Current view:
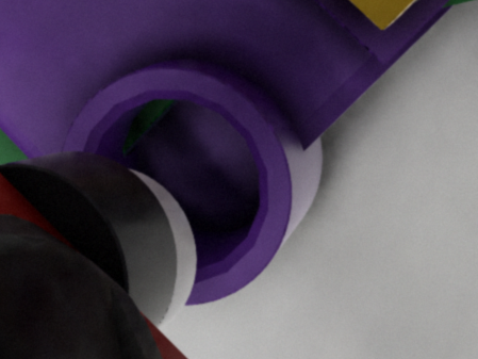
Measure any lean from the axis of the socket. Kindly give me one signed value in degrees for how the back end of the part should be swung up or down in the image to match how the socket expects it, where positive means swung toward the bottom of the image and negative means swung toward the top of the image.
+5°

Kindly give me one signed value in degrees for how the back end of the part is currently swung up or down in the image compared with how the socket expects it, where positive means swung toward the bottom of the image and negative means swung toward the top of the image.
-5°

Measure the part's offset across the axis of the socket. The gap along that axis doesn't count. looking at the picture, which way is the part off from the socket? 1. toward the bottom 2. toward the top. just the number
1

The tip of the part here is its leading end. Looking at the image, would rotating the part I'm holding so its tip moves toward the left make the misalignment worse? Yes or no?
No
